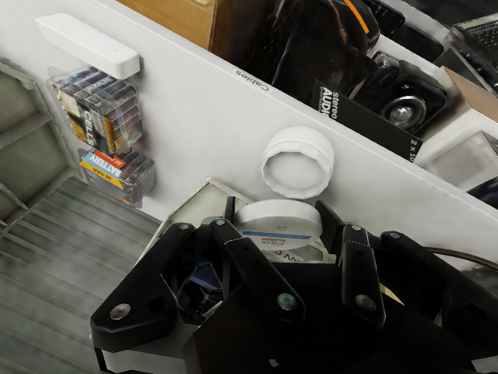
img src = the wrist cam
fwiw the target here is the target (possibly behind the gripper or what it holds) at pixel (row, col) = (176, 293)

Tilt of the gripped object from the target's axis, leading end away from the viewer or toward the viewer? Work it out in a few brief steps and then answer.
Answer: Leading end at (275, 220)
10 mm back along its center line: (276, 233)
If it were straight, that would be at (271, 231)
The difference has a component of 0.7 px away from the viewer
At about 0.7 px/mm, that's 0.7 / 0.7 = 1.0 mm
Its rear end leans asin(1.0 / 10) = 6° that way, so its leading end points toward the viewer
Answer: Toward
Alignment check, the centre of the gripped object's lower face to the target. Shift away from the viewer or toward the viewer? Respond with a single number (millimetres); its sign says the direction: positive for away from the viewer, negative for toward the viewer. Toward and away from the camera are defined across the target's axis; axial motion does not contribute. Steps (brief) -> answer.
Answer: Leading end at (275, 220), target at (293, 176)
Gap along the axis ≈ 43.1 mm
Pushed straight on, it lands at (288, 180)
Its miss has a component of 5.0 px away from the viewer
Scale that way ≈ 0.82 px/mm
Offset = 5.0 / 0.82 = 6.1 mm
Answer: -6.1
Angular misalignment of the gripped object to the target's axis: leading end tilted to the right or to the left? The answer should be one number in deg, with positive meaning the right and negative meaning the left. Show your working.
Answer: Leading end at (275, 220)
10 mm back along its center line: (276, 233)
If it were straight, that would be at (271, 231)
The difference has a component of 4.7 px to the right
At about 1.42 px/mm, that's 4.7 / 1.42 = 3.3 mm
Its rear end leans asin(3.3 / 10) = 19° that way, so its leading end points to the left
Answer: -19
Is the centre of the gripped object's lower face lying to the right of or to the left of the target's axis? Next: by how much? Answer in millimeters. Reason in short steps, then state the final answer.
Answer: Leading end at (275, 220), target at (293, 176)
Gap along the axis ≈ 43.1 mm
Pushed straight on, it lands at (288, 180)
Its miss has a component of 3.5 px to the left
Scale that way ≈ 1.18 px/mm
Offset = 3.5 / 1.18 = 3.0 mm
Answer: 3.0 mm left
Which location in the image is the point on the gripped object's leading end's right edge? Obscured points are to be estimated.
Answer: (318, 221)
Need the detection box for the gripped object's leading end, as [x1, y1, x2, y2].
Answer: [232, 198, 319, 236]
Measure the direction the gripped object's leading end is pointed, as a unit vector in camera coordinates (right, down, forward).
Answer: [0.01, -0.82, 0.57]
